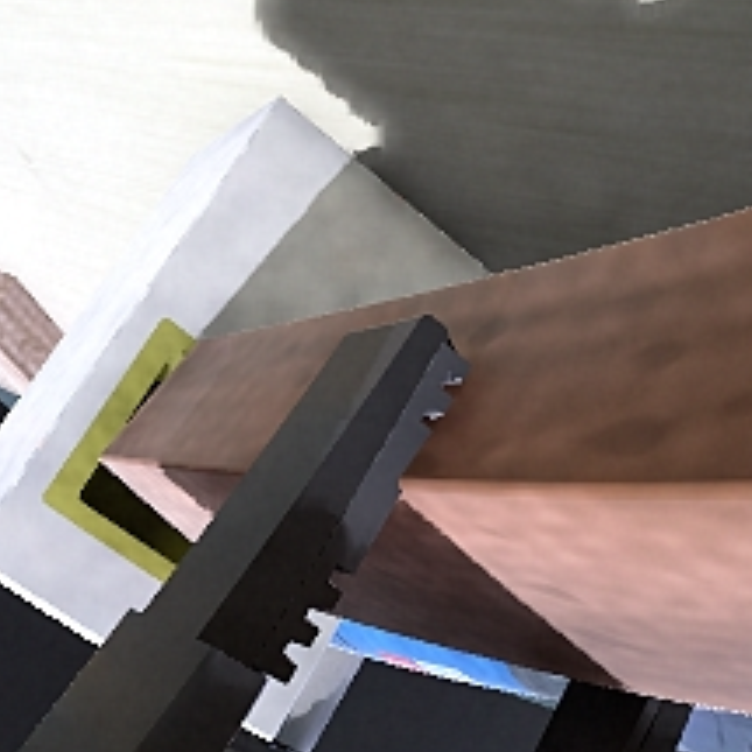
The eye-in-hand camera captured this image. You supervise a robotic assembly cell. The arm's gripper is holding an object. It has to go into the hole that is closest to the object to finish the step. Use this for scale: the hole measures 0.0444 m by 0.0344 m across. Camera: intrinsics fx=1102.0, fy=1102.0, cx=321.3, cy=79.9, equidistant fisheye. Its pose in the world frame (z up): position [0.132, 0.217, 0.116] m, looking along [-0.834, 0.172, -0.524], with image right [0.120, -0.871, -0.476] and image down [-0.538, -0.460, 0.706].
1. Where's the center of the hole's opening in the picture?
x=218, y=488

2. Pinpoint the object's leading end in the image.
x=224, y=467

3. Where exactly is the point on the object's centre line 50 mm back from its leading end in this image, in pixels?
x=350, y=476

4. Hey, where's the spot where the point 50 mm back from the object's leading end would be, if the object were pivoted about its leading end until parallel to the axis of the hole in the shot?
x=354, y=468

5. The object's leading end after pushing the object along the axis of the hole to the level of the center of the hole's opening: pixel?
x=217, y=467

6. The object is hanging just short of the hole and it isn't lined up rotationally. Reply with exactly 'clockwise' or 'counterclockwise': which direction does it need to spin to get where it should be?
counterclockwise

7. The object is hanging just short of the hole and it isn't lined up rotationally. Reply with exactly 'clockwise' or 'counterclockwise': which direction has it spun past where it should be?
clockwise

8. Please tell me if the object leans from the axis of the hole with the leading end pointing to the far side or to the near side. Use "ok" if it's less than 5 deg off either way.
ok

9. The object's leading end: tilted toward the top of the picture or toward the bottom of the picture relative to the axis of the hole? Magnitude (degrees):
Up, 1 deg

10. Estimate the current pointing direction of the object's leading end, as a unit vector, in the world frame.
[-0.91, 0.41, -0.03]

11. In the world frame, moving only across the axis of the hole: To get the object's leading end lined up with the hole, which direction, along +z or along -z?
+z

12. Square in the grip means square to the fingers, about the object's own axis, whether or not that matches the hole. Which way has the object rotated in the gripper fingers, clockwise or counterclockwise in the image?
Clockwise

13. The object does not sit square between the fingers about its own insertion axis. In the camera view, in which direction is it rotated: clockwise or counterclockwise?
Clockwise

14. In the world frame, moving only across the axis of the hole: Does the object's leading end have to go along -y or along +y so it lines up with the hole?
-y

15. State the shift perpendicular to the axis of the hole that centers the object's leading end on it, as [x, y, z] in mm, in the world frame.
[-1.0, -2.3, 3.2]
